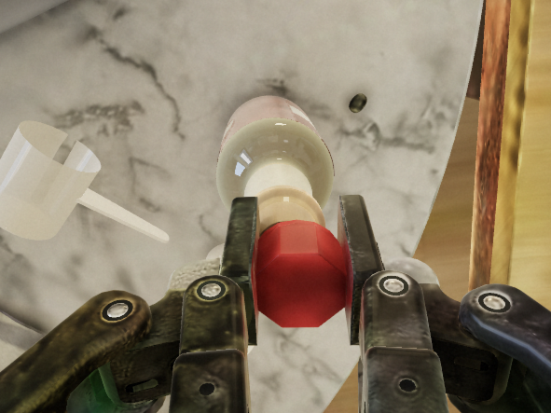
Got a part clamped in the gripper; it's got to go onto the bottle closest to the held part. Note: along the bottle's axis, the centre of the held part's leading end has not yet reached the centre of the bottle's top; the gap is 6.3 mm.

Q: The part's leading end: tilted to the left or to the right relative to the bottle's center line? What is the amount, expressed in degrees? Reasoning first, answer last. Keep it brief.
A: Leading end at (297, 257)
10 mm back along its center line: (298, 280)
If it were straight, that would be at (300, 272)
The difference has a component of 3.2 px to the left
At about 3.99 px/mm, that's 3.2 / 3.99 = 0.8 mm
Its tail end leans asin(0.8 / 10) = 5° that way, so its leading end points to the right
Final answer: right, 5°

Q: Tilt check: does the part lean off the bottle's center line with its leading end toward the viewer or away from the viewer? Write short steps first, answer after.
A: Leading end at (297, 257)
10 mm back along its center line: (298, 280)
If it were straight, that would be at (300, 272)
The difference has a component of 8.2 px away from the viewer
At about 3.67 px/mm, that's 8.2 / 3.67 = 2.2 mm
Its tail end leans asin(2.2 / 10) = 13° that way, so its leading end points toward the viewer
Final answer: toward

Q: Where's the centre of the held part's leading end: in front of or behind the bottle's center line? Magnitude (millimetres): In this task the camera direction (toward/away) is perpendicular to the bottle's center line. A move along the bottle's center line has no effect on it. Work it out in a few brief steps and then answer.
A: Leading end at (297, 257), bottle at (286, 251)
Gap along the axis ≈ 6.3 mm
Pushed straight on, it lands at (295, 249)
Its miss has a component of 0.1 px toward the viewer
Scale that way ≈ 3.37 px/mm
Offset = 0.1 / 3.37 = 0.0 mm
Final answer: 0.0 mm

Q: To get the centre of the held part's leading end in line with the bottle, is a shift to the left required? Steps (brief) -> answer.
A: Leading end at (297, 257), bottle at (286, 251)
Gap along the axis ≈ 6.3 mm
Pushed straight on, it lands at (295, 249)
Its miss has a component of 9.5 px to the right
Scale that way ≈ 3.61 px/mm
Offset = 9.5 / 3.61 = 2.6 mm
Final answer: yes
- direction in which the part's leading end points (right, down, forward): [0.01, -0.51, 0.86]
